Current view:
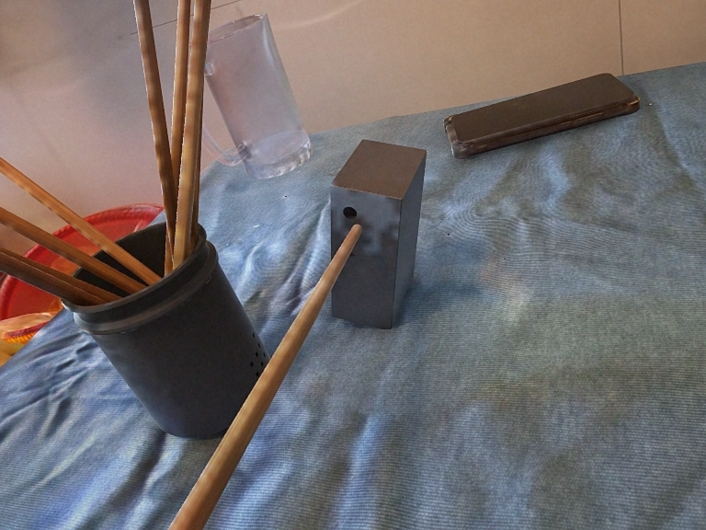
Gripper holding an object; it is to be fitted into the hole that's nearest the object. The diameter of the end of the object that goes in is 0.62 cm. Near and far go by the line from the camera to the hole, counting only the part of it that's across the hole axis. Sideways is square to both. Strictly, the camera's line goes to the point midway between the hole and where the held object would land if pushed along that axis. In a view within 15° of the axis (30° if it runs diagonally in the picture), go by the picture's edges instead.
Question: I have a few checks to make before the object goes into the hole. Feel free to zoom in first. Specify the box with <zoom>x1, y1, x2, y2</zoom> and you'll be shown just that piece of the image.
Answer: <zoom>310, 180, 410, 280</zoom>
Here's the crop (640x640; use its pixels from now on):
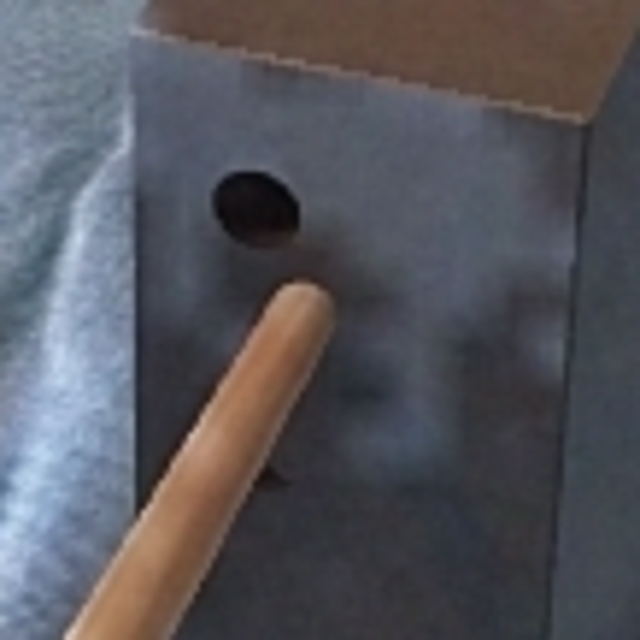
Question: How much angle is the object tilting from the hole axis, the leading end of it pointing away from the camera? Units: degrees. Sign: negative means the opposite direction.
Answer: 12
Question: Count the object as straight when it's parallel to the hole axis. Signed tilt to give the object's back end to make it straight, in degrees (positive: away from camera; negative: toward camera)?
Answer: +12°
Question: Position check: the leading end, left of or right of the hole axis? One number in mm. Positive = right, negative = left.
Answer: 8
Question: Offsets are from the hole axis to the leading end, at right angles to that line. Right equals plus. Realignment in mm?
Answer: -8 mm
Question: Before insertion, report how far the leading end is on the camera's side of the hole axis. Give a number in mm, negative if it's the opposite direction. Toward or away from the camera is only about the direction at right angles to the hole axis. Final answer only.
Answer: -4
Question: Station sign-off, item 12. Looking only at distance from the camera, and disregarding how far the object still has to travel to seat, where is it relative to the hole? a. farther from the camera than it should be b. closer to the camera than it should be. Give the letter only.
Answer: a
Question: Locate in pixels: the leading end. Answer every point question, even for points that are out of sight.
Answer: (307, 307)
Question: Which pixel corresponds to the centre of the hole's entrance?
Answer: (256, 210)
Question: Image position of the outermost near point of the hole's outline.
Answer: (275, 177)
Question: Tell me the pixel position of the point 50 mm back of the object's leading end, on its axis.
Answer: (155, 575)
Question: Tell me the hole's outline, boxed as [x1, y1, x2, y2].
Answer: [212, 169, 301, 250]
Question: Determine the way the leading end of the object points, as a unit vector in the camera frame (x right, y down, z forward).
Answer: [0.23, -0.45, 0.86]
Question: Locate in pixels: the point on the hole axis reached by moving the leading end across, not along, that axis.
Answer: (247, 226)
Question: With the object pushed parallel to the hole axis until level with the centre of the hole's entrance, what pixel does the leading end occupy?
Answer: (316, 291)
